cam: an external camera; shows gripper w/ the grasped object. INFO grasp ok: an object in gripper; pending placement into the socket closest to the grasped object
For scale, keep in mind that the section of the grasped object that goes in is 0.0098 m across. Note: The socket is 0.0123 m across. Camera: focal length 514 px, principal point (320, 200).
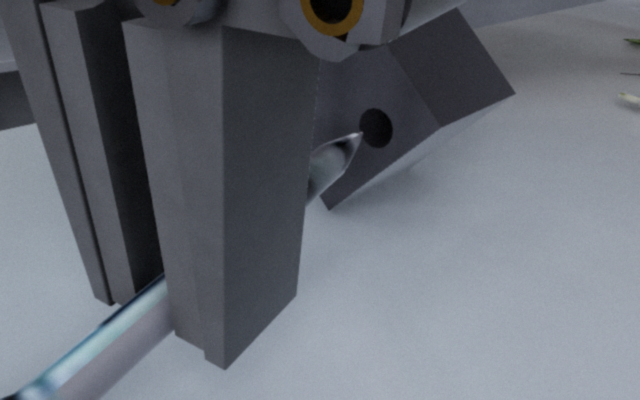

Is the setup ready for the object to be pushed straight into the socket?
Not yet. Swing the object's back end 12° up in the image and 4° away from the camera, pivoting on its leading end. Then slide it straight in.
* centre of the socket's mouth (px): (375, 128)
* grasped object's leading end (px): (362, 133)
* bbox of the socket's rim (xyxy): [359, 108, 392, 148]
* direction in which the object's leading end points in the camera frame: [0.52, -0.49, 0.70]
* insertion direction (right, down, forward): [0.65, -0.32, 0.69]
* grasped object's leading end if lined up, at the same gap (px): (361, 133)
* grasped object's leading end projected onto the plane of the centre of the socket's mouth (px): (376, 127)
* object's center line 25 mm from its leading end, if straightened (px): (305, 155)
